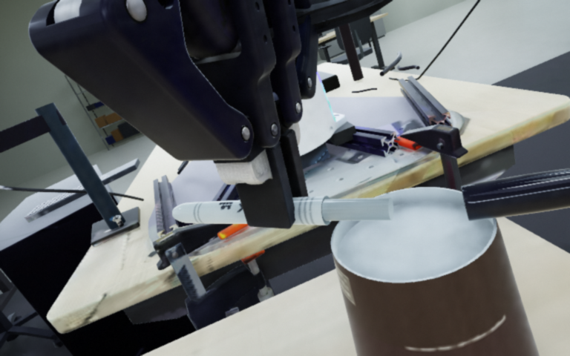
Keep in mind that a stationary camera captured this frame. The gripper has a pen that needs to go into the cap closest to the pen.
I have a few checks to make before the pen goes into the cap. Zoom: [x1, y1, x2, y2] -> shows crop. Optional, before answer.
[330, 130, 510, 310]
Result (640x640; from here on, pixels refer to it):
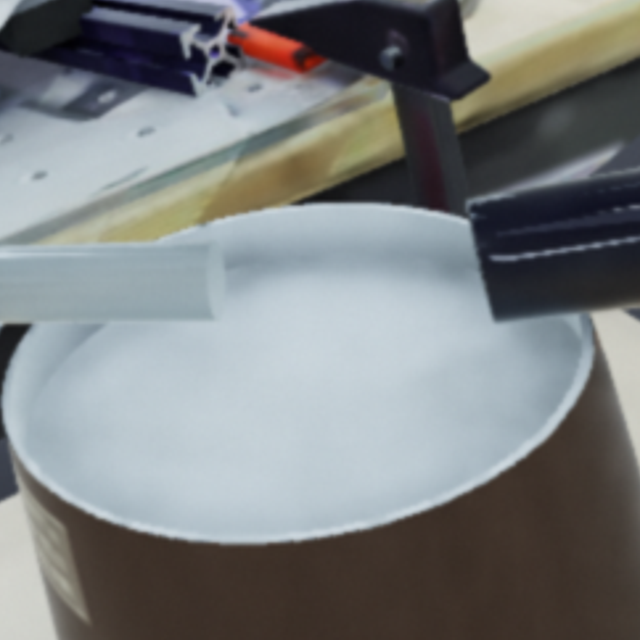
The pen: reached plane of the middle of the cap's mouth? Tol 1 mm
no
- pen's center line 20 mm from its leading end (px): (40, 283)
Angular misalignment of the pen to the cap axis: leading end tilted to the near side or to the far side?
near side
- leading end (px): (216, 280)
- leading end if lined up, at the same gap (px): (220, 300)
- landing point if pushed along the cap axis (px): (473, 240)
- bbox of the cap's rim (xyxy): [467, 210, 489, 312]
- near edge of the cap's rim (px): (479, 261)
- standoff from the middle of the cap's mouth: 25.5 mm
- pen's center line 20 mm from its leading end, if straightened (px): (40, 308)
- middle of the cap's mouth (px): (478, 261)
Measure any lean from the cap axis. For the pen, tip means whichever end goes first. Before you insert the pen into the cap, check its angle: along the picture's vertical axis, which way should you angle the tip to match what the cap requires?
Up
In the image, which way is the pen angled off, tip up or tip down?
Tip down
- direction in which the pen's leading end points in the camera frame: [0.88, -0.06, -0.47]
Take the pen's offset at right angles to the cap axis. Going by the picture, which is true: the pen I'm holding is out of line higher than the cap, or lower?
higher
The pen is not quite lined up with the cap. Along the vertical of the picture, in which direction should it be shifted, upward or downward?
Downward
